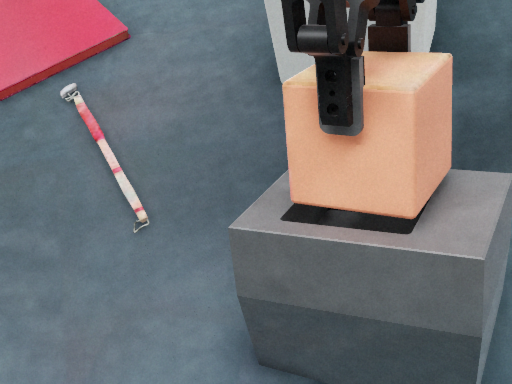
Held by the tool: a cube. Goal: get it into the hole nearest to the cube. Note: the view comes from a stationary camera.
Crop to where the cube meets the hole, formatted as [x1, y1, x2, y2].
[232, 10, 512, 290]
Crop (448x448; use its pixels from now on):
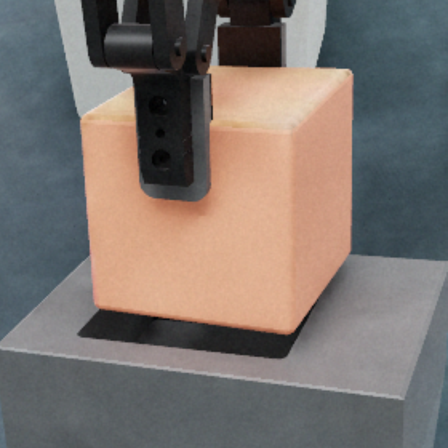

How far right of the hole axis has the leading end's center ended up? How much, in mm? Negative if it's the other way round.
6

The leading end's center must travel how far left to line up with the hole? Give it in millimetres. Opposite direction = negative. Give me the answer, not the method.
6

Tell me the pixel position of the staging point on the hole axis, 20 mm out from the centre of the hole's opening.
(206, 247)

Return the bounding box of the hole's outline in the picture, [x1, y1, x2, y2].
[74, 254, 335, 360]

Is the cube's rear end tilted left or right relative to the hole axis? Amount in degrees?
0.5° right

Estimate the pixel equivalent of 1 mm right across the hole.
2.9

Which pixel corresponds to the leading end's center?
(226, 280)

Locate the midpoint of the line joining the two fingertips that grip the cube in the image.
(218, 155)

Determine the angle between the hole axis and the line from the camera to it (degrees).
65.1

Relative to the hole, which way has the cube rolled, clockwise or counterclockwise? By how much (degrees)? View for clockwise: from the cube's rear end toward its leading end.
3.5° clockwise

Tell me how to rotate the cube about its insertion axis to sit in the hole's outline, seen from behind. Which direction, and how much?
Counterclockwise, 3.5 degrees

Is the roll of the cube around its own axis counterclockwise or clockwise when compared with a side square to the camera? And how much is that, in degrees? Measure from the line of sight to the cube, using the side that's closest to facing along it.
21.0° clockwise

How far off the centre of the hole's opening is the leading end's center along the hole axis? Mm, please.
6 mm

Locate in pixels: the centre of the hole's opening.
(209, 301)

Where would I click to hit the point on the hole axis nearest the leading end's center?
(208, 286)

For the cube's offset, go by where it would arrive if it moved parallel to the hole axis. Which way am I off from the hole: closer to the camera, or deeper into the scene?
Deeper into the scene.

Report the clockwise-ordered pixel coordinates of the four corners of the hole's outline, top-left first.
(149, 254), (335, 268), (284, 360), (74, 336)
